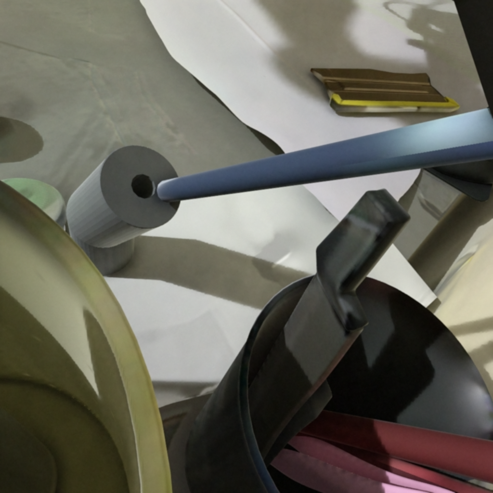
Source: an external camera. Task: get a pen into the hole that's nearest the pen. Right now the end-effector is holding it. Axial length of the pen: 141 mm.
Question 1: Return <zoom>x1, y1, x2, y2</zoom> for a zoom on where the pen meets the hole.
<zoom>90, 140, 220, 270</zoom>
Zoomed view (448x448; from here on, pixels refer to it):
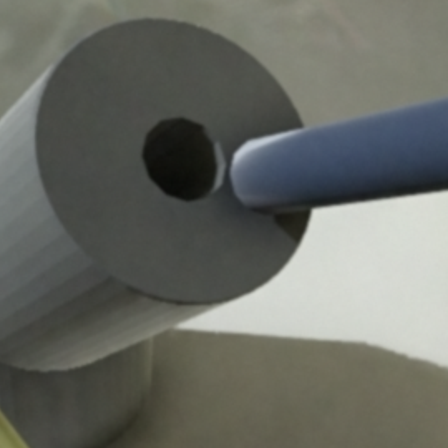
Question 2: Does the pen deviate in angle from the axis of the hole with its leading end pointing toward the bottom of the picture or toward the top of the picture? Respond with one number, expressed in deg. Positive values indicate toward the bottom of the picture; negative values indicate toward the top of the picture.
-9
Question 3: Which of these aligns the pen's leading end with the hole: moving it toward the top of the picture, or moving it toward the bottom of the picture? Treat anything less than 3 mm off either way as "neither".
neither
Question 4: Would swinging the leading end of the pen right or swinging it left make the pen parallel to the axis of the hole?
right
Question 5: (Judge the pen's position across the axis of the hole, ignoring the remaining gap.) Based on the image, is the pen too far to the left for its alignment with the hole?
No
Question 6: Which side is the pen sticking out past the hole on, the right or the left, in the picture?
right
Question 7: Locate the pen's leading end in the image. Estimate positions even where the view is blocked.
(260,177)
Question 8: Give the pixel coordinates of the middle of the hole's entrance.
(184,159)
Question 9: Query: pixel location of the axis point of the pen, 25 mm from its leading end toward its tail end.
(386,155)
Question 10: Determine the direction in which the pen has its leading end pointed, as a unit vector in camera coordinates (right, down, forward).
[-0.67, -0.02, 0.74]
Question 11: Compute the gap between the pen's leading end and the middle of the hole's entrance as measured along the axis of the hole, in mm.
1.6 mm
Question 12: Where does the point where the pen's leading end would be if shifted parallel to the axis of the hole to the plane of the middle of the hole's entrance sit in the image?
(254,181)
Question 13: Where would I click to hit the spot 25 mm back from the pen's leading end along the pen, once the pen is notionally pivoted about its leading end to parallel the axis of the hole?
(369,113)
